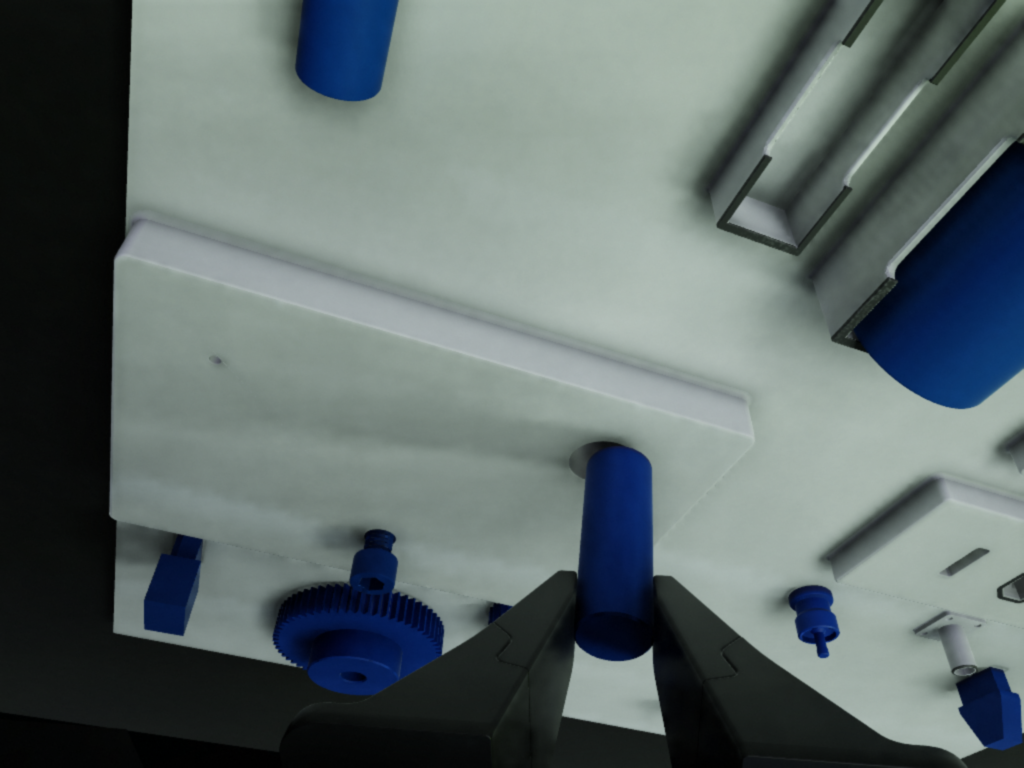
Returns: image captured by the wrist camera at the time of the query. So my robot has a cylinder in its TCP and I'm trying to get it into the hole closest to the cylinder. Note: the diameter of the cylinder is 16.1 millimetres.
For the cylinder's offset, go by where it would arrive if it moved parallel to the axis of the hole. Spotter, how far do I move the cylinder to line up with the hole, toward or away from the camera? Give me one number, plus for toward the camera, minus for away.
-3 mm
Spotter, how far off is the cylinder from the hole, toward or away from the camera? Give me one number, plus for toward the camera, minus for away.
+3 mm
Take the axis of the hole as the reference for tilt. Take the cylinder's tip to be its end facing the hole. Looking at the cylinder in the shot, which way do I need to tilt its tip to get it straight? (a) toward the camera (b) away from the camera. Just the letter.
a
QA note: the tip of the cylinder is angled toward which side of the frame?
Right
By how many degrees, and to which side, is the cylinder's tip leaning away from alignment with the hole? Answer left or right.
4 degrees, right
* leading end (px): [619, 469]
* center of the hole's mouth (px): [602, 462]
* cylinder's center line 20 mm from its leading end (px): [617, 529]
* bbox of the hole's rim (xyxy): [568, 442, 635, 482]
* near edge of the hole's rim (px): [600, 441]
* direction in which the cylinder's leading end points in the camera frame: [0.13, -0.61, 0.78]
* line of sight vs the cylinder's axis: 43°
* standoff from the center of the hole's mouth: 5 mm
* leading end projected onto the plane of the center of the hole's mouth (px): [618, 454]
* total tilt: 11°
